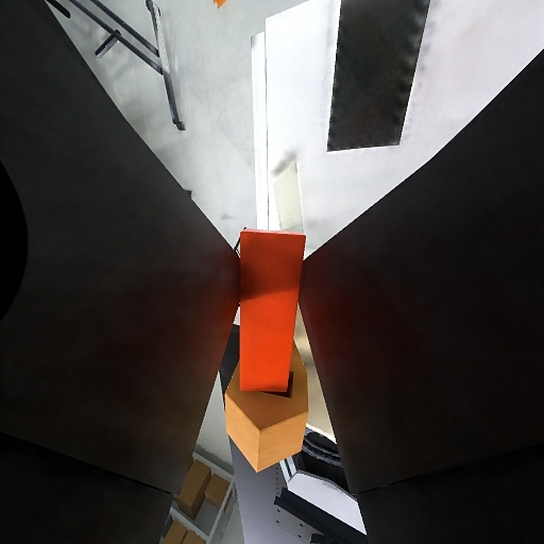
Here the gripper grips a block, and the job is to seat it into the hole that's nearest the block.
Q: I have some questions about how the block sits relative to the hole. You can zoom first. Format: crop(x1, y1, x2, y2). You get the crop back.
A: crop(130, 230, 360, 460)
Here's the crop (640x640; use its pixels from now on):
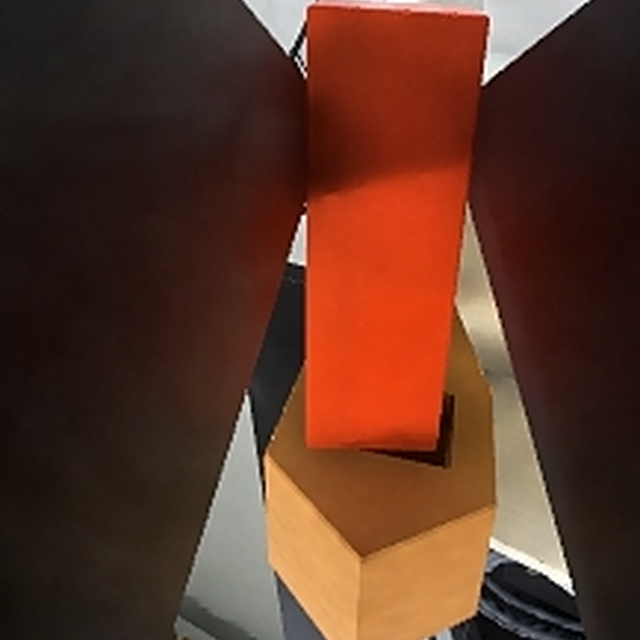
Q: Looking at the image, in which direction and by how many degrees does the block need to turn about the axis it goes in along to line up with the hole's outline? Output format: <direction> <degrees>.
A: clockwise 11
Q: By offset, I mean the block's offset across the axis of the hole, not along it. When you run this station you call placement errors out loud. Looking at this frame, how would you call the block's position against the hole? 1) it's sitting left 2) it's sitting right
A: 1
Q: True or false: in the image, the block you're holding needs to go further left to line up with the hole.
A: False
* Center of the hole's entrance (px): [388, 416]
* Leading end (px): [372, 415]
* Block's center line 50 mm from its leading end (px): [384, 221]
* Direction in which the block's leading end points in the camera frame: [-0.06, 0.95, 0.32]
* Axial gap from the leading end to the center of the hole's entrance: 0.6 mm
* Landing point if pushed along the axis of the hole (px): [372, 417]
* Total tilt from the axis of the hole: 1°
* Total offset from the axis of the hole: 3.7 mm
